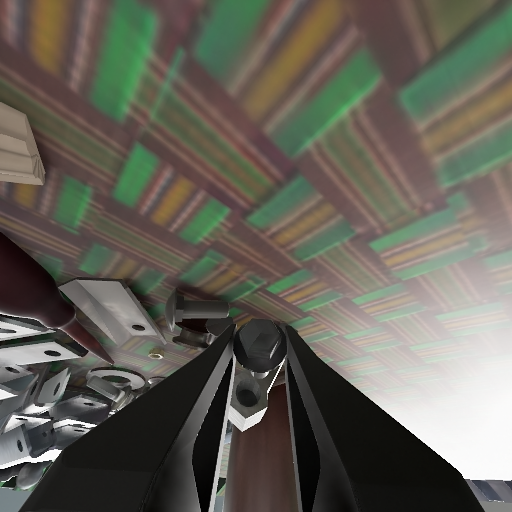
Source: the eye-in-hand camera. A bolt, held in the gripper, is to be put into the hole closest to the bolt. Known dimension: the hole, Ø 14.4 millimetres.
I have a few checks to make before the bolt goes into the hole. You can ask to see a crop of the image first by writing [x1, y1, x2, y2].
[210, 320, 330, 440]
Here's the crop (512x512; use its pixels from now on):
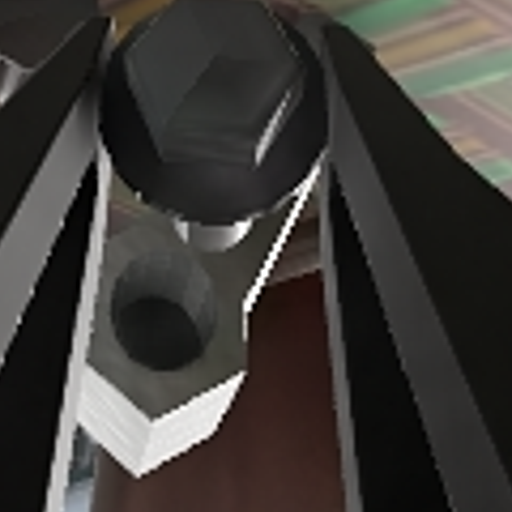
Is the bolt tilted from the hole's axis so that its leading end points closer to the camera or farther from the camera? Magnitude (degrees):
2 deg closer
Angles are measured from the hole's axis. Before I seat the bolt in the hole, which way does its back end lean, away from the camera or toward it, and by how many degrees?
Away from the camera, by 2 degrees.
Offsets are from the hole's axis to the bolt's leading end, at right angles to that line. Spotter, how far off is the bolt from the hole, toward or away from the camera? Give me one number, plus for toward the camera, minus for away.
-7.7 mm
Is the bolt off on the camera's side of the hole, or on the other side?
the other side
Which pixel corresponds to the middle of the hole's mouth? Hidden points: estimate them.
(164, 307)
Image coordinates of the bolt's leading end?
(211, 210)
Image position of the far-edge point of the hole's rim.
(179, 250)
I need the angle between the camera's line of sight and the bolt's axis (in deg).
23
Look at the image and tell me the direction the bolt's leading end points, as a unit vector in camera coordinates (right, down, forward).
[0.00, 0.76, 0.64]
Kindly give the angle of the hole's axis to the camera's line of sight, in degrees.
15
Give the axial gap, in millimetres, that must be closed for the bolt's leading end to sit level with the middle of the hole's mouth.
Unclear when looking along the axis: about 11 to 26 mm. A look from the side would help.
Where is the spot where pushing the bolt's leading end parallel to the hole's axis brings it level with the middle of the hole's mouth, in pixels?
(199, 253)
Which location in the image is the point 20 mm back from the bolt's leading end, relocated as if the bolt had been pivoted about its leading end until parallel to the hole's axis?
(231, 145)
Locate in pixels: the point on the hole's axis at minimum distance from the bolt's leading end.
(173, 268)
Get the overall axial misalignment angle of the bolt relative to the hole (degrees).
7
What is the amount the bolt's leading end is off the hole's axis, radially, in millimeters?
8.1
